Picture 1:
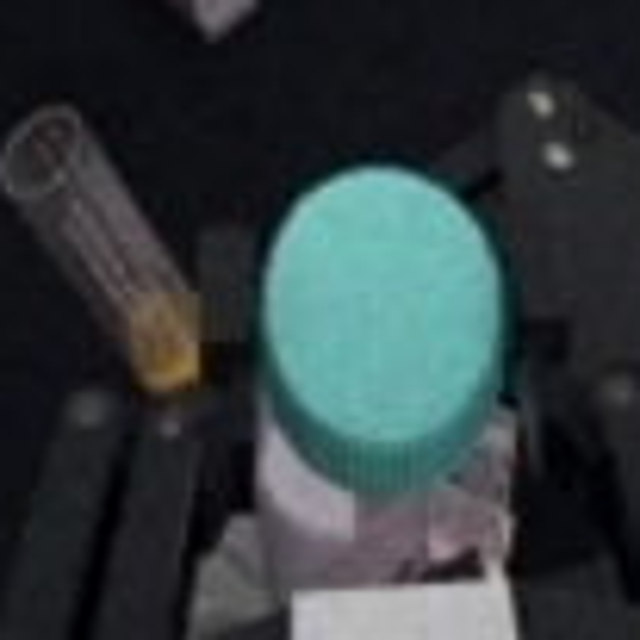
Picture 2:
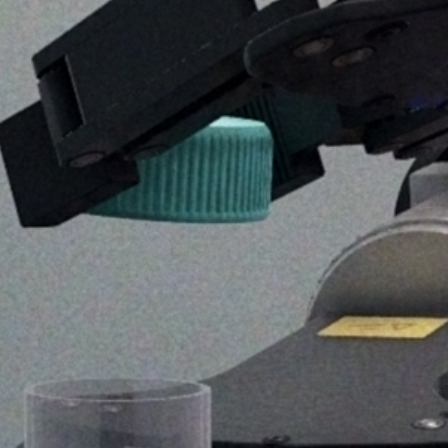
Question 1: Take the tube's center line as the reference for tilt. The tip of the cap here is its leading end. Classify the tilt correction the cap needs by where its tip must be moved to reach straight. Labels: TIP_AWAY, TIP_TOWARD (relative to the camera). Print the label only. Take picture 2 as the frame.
TIP_TOWARD

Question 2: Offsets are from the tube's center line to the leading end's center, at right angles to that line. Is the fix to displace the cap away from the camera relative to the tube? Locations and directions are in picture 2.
No

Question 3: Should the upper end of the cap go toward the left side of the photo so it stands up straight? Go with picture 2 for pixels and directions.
Yes

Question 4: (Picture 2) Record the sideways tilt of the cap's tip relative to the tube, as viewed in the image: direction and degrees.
Left, 4°

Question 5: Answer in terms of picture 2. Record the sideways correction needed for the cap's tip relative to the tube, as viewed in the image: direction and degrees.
Right, 4°

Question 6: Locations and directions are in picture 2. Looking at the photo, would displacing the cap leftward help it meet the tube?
Yes

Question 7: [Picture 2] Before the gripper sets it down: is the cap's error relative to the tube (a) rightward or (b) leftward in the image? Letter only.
a

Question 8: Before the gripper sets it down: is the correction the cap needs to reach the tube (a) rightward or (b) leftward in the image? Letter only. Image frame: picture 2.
b
